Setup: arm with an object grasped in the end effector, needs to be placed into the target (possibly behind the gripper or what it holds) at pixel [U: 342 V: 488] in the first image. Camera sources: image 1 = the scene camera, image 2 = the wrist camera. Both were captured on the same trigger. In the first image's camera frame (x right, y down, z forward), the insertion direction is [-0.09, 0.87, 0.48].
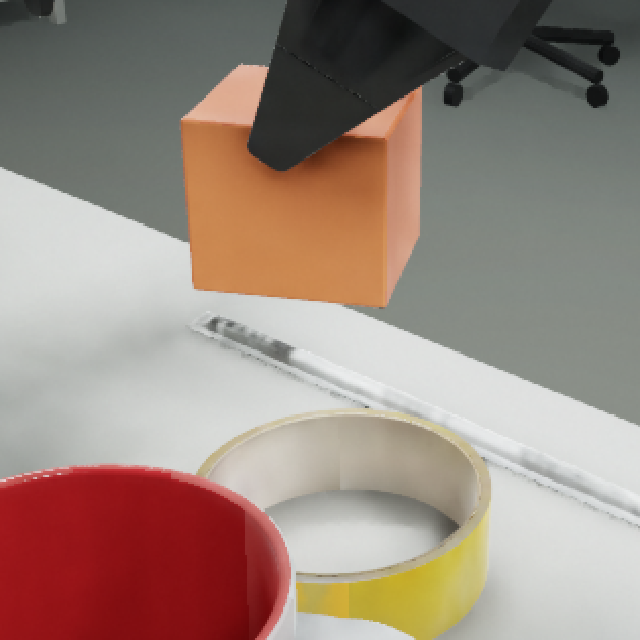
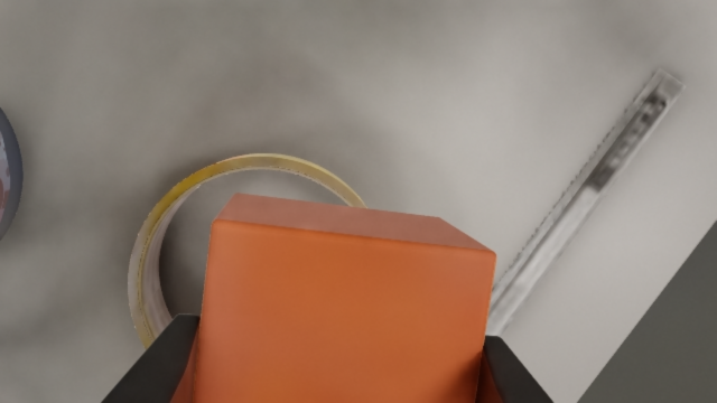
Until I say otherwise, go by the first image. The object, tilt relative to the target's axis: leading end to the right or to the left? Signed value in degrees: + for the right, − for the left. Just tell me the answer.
0
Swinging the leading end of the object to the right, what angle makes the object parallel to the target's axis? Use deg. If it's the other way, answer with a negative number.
0
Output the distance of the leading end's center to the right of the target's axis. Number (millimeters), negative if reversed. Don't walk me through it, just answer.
-8
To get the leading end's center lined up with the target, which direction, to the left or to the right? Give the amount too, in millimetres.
Right, 8 mm
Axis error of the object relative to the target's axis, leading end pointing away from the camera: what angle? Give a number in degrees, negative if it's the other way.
-1
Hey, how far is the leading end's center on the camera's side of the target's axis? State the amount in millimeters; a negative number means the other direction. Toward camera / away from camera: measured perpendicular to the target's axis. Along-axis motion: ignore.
-19
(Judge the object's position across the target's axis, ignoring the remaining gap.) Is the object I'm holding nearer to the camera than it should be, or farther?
It's farther than it should be.
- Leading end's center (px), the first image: (312, 261)
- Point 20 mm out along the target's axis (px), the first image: (341, 431)
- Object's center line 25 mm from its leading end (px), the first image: (310, 178)
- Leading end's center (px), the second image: (325, 311)
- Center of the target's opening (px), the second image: (264, 288)
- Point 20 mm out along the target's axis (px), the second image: (261, 303)
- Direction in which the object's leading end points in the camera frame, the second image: [-0.10, -0.11, 0.99]
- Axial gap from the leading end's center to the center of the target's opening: 65 mm
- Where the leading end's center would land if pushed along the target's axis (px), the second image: (318, 259)
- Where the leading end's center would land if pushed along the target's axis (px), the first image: (316, 453)
